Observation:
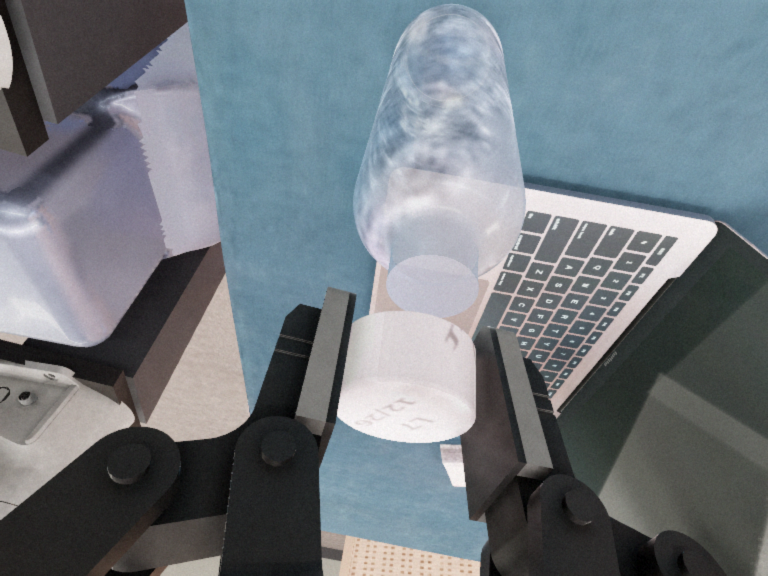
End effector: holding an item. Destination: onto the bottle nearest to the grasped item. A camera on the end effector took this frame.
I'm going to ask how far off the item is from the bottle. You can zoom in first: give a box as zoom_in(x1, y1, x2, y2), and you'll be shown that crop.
zoom_in(270, 180, 560, 470)
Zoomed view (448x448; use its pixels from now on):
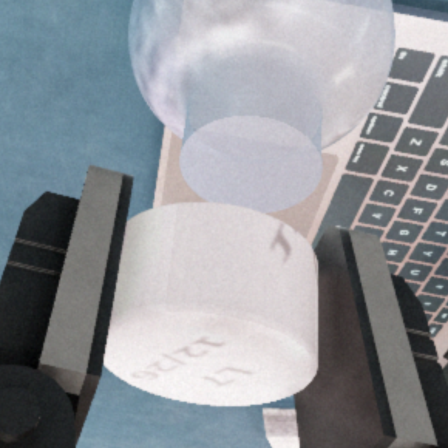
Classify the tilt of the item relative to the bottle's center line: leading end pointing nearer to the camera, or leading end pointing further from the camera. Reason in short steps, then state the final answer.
If it were straight, the item would be seen about 55° from end-on
It's seen about 59° from end-on
Its rear end leans 59 - 55 = 4° further from the camera, so its leading end points nearer to the camera
So: Nearer
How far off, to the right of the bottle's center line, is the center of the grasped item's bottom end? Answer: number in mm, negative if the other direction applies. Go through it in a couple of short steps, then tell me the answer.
Leading end at (212, 261), bottle at (249, 167)
Gap along the axis ≈ 24.4 mm
Pushed straight on, it lands at (226, 150)
Its miss has a component of 24.8 px to the left
Scale that way ≈ 5.54 px/mm
Offset = 24.8 / 5.54 = 4.5 mm
So: -4.5
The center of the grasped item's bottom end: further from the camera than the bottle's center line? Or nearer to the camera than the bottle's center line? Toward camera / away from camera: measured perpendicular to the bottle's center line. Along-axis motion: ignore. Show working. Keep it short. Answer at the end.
Leading end at (212, 261), bottle at (249, 167)
Gap along the axis ≈ 24.4 mm
Pushed straight on, it lands at (226, 150)
Its miss has a component of 14.4 px nearer to the camera
Scale that way ≈ 3.81 px/mm
Offset = 14.4 / 3.81 = 3.8 mm
So: Nearer
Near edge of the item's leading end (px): (217, 201)
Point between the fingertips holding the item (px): (215, 269)
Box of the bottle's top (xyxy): [178, 115, 322, 213]
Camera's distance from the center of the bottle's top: 13.0 cm
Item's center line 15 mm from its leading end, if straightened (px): (202, 347)
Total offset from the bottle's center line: 5.9 mm
